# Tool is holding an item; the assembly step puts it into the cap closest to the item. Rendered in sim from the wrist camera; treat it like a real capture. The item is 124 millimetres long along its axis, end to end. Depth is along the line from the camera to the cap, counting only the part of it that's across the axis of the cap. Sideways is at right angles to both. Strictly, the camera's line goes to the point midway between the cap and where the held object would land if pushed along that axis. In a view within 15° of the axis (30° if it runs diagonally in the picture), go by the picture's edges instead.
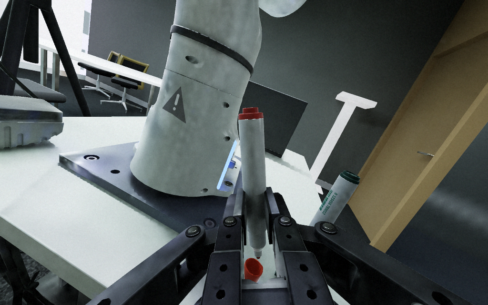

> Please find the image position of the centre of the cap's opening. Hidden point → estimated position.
[254, 266]
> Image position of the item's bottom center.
[258, 258]
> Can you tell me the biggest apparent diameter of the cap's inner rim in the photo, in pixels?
19 px
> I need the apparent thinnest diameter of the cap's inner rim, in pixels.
13 px
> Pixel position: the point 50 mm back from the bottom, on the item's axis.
[255, 204]
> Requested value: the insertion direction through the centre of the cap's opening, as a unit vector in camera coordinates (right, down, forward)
[-0.34, 0.90, 0.28]
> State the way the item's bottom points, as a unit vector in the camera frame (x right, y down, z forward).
[0.06, 0.97, 0.22]
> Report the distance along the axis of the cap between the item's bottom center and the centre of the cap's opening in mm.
10.2 mm
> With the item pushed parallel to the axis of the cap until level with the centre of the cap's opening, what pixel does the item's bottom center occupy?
[254, 266]
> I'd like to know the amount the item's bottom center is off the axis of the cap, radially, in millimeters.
0.1 mm
